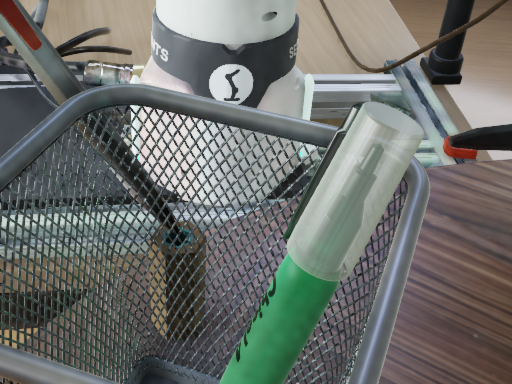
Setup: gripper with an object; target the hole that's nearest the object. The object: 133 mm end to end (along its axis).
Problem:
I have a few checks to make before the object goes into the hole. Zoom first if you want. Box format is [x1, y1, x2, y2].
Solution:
[120, 170, 230, 280]
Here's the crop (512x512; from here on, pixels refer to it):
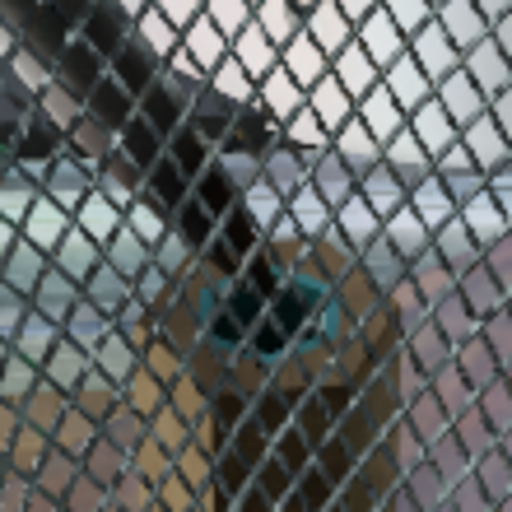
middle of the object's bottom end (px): (272, 298)
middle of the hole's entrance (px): (268, 313)

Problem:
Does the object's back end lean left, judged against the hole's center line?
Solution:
yes

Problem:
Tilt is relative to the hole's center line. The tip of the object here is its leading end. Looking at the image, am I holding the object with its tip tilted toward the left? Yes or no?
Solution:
No
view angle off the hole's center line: 49.5°
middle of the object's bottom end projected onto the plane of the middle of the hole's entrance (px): (272, 315)
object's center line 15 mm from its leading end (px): (171, 167)

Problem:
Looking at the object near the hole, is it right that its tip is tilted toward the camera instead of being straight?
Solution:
No

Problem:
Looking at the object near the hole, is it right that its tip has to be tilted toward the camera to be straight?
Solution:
Yes
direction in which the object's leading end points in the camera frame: [0.42, 0.67, 0.61]

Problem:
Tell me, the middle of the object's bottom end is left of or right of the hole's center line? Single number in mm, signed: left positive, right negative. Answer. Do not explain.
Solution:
-0.3
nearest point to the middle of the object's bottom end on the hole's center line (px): (268, 295)
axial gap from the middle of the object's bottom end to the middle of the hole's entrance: 1.7 mm
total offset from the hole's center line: 0.4 mm
